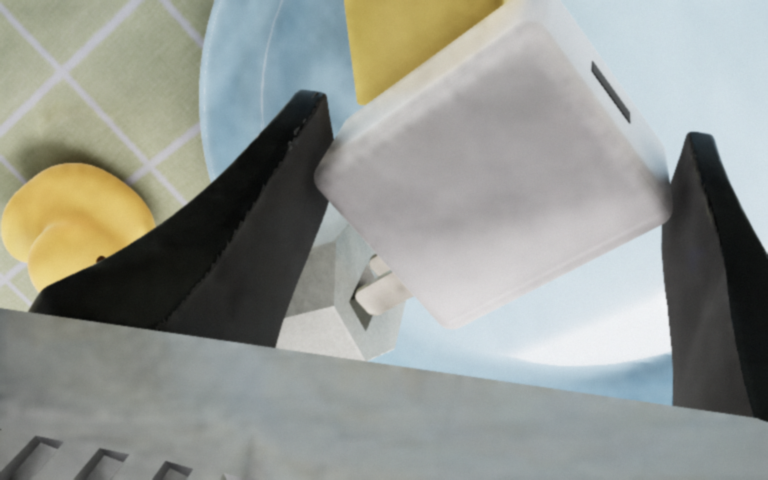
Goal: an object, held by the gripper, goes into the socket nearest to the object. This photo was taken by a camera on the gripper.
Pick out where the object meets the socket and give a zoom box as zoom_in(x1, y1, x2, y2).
zoom_in(180, 70, 590, 480)
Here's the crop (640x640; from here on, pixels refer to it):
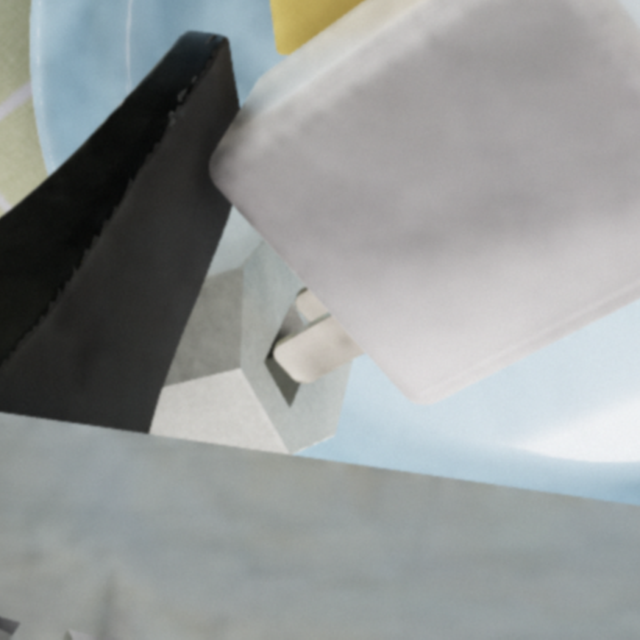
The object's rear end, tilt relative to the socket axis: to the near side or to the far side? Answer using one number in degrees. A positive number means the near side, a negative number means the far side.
+6.4
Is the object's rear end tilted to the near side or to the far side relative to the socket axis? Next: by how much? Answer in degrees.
near side, 6.4 degrees
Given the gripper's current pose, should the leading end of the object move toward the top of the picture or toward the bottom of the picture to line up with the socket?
down
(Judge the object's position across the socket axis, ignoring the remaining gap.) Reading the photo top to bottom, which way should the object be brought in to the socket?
Toward the bottom
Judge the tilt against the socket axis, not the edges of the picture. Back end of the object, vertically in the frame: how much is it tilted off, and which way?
13.4°, up
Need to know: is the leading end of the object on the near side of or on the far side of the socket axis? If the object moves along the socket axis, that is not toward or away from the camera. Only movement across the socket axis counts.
near side
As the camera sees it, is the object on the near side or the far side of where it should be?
the near side
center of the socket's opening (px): [291, 354]
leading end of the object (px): [295, 340]
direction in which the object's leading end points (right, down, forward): [-0.74, 0.45, 0.50]
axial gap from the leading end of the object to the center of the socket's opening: 0.0040 m
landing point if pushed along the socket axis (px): [271, 346]
